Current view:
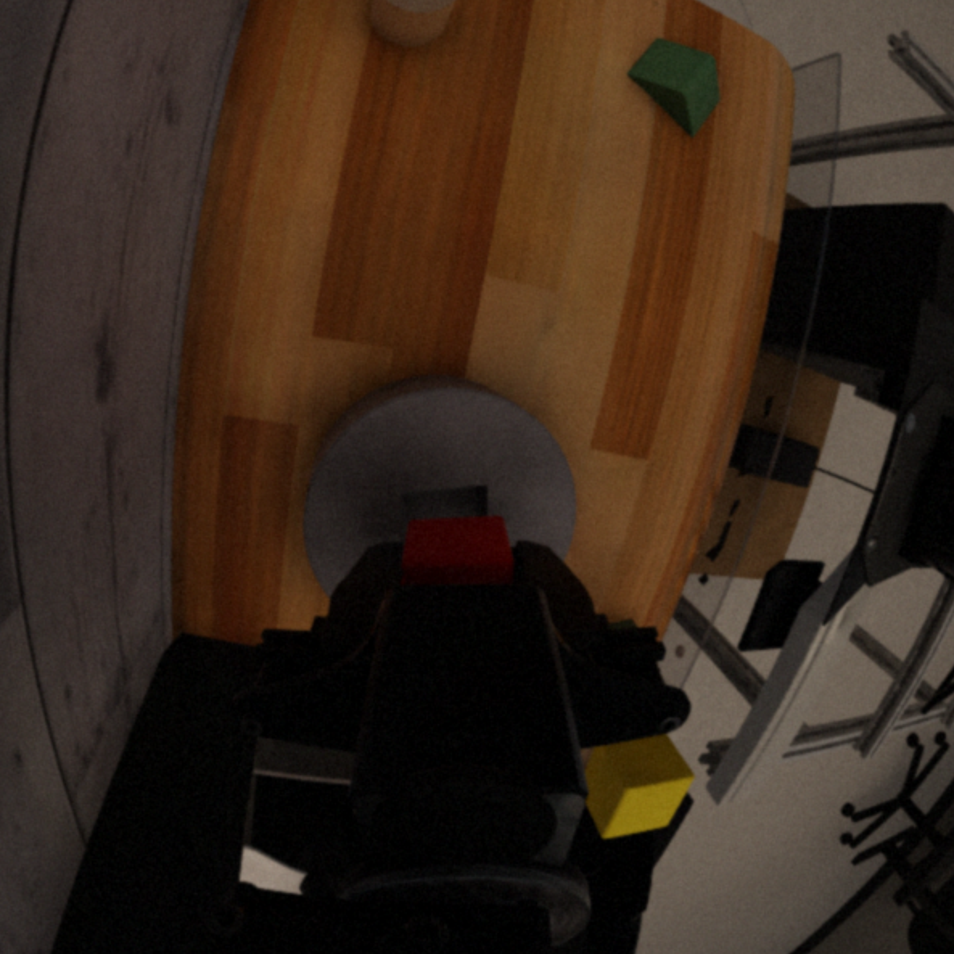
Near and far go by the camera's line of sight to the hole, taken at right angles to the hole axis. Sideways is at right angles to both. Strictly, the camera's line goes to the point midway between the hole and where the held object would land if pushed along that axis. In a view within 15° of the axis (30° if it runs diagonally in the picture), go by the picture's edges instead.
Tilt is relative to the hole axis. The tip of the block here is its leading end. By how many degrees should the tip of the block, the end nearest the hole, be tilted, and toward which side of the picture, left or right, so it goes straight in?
11° to the left
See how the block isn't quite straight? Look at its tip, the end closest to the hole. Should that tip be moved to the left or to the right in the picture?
Left
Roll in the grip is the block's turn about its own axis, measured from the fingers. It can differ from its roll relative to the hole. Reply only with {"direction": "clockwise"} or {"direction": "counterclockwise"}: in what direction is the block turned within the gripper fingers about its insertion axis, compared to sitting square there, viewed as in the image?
{"direction": "counterclockwise"}
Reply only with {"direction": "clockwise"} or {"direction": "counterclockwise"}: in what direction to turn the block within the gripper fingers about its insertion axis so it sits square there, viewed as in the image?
{"direction": "clockwise"}
